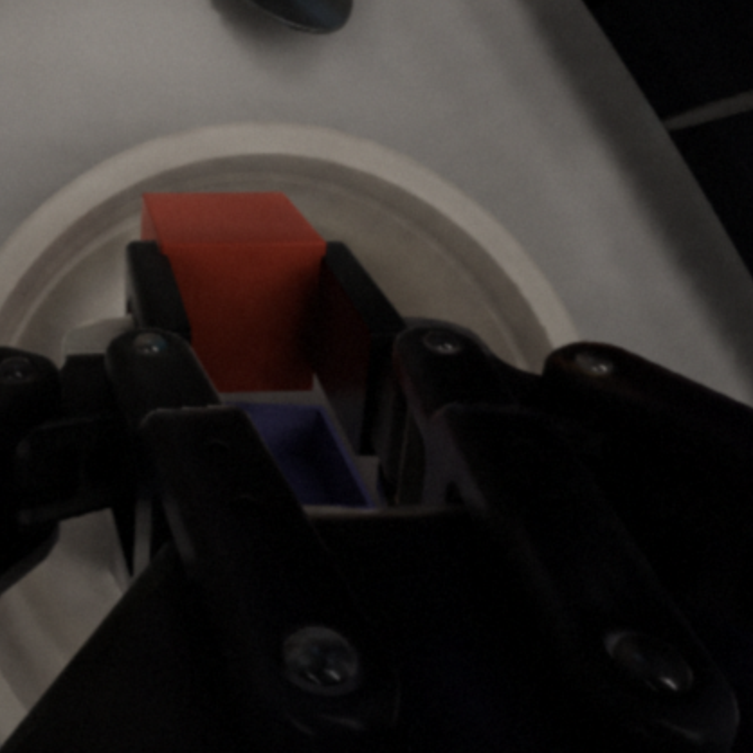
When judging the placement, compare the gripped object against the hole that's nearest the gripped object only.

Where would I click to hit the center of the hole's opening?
(270, 451)
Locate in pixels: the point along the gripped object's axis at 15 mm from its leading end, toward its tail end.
(222, 285)
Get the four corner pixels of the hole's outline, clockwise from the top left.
(184, 404), (318, 409), (368, 506), (212, 501)
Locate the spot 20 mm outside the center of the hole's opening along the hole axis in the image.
(286, 367)
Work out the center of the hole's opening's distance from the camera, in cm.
20.0 cm
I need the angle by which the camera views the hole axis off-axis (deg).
55
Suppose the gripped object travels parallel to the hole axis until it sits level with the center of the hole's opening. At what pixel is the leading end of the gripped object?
(205, 438)
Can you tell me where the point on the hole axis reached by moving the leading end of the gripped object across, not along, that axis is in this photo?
(286, 368)
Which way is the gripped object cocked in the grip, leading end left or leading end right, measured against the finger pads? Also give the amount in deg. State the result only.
0°
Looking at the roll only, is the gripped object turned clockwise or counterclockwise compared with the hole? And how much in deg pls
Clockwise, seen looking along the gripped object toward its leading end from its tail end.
1° clockwise
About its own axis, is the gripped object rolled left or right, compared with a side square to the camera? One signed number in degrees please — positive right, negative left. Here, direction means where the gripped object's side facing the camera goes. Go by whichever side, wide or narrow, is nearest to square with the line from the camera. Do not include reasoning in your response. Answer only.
13
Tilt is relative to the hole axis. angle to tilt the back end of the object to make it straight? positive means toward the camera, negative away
+4°
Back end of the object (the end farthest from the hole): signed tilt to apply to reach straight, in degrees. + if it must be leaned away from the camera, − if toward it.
-4°
